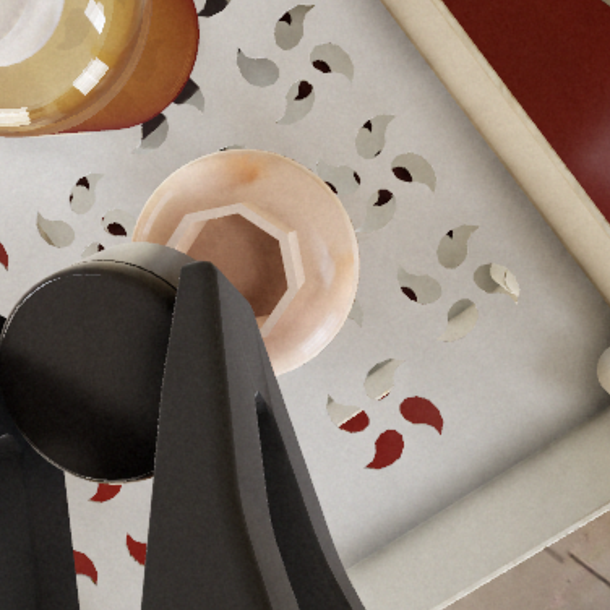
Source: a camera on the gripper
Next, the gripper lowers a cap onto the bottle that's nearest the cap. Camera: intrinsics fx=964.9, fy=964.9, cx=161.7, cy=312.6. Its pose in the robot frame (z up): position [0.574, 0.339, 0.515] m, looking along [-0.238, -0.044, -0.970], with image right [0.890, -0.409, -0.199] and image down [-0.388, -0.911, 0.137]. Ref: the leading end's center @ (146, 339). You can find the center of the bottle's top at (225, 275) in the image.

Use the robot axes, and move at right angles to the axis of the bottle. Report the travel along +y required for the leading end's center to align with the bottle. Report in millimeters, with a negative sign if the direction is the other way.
2.8

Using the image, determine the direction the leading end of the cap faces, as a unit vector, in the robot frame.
[0.16, 0.05, -0.99]

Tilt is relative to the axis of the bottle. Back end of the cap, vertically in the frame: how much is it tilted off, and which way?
6.5°, down

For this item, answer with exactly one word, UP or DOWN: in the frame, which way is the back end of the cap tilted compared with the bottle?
DOWN

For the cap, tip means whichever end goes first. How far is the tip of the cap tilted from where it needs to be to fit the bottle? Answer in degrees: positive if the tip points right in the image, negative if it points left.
+7.2°

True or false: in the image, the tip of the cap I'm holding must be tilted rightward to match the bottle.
False

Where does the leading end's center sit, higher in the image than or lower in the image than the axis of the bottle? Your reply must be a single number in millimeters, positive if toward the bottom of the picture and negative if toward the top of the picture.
6.8

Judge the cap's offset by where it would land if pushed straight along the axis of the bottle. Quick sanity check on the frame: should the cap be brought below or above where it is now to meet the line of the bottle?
Above

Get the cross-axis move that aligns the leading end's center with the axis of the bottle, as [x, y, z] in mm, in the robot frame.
[10.2, 2.8, 0.0]

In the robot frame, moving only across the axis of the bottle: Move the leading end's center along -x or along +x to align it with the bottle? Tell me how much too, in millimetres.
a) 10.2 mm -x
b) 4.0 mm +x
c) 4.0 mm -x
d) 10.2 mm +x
d

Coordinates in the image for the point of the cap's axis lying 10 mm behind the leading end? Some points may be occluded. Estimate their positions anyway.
(119, 361)

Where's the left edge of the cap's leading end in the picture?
(55, 333)

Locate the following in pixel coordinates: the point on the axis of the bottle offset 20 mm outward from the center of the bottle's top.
(205, 291)

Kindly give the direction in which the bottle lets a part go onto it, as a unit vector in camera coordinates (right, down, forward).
[0.20, -0.14, 0.97]

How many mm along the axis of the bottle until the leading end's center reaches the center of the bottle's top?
Can't tell exactly when looking along the axis: roughly 9 to 25 mm. A look from the side would help.

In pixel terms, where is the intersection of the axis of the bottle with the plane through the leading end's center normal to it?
(206, 290)

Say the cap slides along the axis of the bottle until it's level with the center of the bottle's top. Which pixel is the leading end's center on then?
(172, 319)

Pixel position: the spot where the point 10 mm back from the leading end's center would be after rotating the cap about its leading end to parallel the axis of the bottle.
(128, 353)
